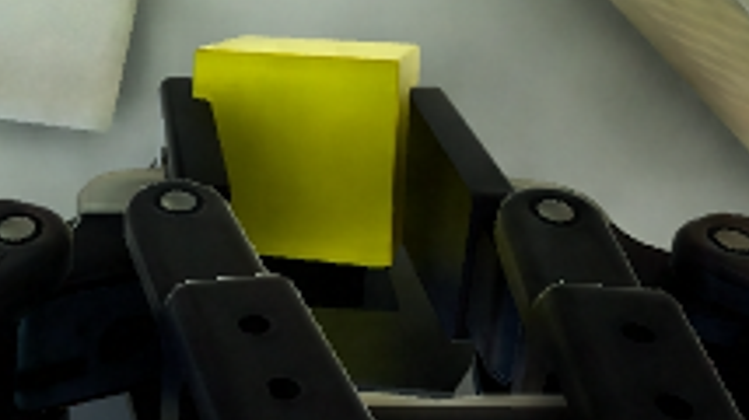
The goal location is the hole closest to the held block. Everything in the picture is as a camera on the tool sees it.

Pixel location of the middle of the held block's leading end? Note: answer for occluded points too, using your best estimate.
(305, 234)
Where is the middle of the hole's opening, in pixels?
(283, 252)
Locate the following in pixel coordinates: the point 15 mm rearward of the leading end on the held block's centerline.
(309, 138)
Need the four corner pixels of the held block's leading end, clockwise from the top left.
(187, 247), (236, 204), (411, 222), (391, 271)
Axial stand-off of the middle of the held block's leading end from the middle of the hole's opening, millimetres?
6.7 mm
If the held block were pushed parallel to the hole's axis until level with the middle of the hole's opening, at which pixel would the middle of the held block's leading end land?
(302, 272)
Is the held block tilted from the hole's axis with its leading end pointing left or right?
Right
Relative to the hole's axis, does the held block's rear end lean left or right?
Left
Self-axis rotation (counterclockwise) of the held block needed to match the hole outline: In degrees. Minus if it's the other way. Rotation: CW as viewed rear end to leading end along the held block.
16
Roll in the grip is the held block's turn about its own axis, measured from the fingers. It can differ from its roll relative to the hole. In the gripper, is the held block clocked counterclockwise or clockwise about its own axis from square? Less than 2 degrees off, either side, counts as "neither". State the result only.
Clockwise
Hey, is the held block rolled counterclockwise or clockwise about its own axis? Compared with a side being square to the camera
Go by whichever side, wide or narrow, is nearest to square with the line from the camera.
Clockwise
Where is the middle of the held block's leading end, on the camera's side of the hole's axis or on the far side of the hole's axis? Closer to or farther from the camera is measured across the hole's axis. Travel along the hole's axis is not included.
Camera's side
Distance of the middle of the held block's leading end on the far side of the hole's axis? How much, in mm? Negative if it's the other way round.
-6.1
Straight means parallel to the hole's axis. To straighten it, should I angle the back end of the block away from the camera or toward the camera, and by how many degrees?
Toward the camera, 12 degrees
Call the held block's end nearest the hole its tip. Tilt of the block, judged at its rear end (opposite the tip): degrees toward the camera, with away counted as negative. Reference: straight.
-12°
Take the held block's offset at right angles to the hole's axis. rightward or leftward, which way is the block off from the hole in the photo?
rightward
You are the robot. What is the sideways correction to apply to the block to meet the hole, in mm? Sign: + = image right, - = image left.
-3.2 mm
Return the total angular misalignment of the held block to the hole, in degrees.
12
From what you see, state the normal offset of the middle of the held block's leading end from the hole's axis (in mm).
6.9
